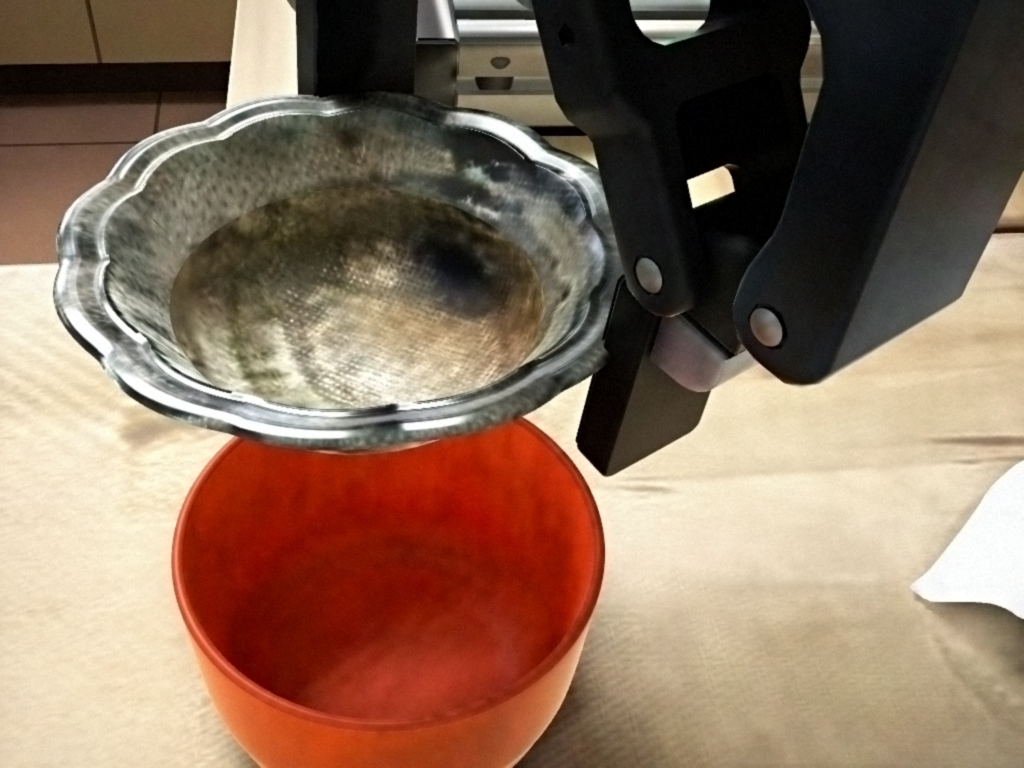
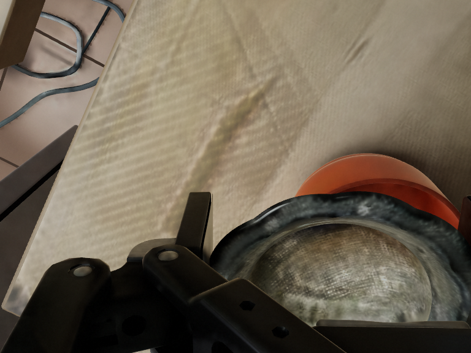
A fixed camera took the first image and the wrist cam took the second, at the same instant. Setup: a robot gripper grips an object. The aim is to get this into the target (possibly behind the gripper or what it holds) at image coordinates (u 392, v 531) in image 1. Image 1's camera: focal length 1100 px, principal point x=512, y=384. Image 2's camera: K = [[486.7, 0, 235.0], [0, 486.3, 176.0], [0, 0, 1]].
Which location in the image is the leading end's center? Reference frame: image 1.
x=360, y=369
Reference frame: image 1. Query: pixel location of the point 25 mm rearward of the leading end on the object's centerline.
x=356, y=254
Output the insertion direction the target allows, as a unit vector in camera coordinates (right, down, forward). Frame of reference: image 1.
[-0.07, 0.71, 0.70]
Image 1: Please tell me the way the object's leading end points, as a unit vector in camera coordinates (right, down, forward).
[-0.07, 0.72, 0.69]
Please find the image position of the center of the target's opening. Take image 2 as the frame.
x=376, y=264
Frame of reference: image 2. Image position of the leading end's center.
x=331, y=277
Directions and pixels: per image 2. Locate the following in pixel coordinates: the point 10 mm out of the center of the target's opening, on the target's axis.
x=381, y=279
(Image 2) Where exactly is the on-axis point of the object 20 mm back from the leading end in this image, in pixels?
x=337, y=312
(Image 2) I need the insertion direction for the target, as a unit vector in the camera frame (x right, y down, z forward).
[0.08, -0.38, 0.92]
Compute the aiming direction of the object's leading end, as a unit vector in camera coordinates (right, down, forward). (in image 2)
[0.10, -0.38, 0.92]
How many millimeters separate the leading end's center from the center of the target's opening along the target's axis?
19.7 mm
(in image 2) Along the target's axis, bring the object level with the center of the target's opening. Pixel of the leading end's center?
x=326, y=248
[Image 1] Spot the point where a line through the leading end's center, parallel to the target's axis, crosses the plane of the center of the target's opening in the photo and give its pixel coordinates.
x=363, y=444
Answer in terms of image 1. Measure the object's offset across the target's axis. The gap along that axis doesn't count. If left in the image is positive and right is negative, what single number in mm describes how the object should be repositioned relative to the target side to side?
-5.0 mm
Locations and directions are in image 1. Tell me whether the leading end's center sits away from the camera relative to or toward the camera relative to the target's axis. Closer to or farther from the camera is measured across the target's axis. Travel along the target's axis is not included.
away
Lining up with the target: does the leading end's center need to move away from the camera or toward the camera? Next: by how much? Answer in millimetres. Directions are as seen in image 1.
toward, 20.4 mm
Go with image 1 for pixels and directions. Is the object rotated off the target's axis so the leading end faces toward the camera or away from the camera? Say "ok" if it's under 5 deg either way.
ok
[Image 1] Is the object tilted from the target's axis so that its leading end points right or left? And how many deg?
0 deg
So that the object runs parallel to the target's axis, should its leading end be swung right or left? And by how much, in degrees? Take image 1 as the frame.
0 deg
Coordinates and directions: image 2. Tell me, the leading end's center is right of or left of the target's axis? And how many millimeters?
left, 17.2 mm
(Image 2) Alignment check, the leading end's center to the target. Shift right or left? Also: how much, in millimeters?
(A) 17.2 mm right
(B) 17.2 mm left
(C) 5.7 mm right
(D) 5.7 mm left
A
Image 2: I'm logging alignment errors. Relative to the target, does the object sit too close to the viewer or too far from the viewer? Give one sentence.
It sits too close to the viewer.
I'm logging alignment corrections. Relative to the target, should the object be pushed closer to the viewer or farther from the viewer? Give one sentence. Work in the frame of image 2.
It should be pushed farther from the viewer.
